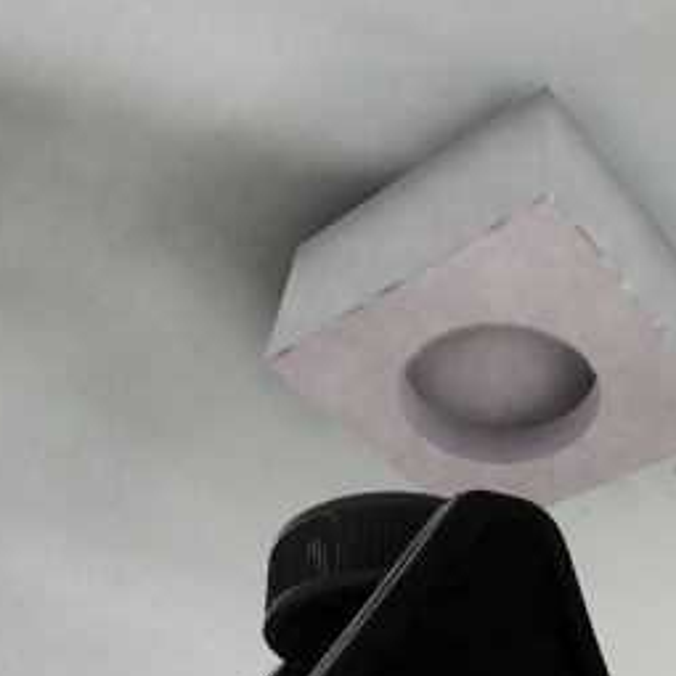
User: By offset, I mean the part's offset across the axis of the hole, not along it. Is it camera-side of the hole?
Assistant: Yes.

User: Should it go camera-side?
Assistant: No.

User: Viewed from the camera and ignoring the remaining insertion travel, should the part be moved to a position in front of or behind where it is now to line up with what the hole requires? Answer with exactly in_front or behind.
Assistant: behind

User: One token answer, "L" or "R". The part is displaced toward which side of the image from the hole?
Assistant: L

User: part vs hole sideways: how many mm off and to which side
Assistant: 13 mm, left

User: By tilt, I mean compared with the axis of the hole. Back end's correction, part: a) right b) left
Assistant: b

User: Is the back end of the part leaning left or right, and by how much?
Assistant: Right, 8°

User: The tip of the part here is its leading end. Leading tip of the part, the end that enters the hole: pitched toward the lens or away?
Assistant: Toward the lens

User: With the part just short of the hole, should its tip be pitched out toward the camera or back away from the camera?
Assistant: Back away from the camera
